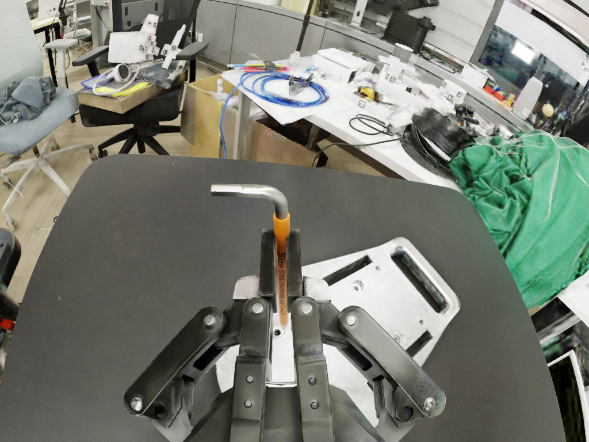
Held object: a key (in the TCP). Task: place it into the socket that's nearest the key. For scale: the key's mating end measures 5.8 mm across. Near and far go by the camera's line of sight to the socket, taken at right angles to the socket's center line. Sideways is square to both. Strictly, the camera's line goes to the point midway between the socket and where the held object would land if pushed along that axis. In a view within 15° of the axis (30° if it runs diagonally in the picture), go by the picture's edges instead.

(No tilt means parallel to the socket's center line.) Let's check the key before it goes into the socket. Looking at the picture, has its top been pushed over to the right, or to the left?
Left

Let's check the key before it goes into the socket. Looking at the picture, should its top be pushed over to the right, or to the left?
Right

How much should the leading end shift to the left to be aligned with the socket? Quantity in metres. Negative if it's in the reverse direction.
0.0032

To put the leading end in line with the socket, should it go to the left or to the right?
Left

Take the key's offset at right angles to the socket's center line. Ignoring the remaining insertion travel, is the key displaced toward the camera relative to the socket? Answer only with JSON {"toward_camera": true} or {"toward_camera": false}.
{"toward_camera": false}
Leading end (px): (284, 326)
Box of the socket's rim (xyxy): [271, 324, 284, 336]
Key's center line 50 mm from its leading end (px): (283, 301)
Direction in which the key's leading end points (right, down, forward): [-0.02, 0.67, 0.74]
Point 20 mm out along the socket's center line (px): (281, 322)

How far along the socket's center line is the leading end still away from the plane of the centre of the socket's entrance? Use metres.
Unclear from this far: probably 0.0060 to 0.0330 m. A closer look would settle it.
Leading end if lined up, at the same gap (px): (279, 326)
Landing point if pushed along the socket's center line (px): (282, 329)
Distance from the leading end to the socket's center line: 0.0037 m
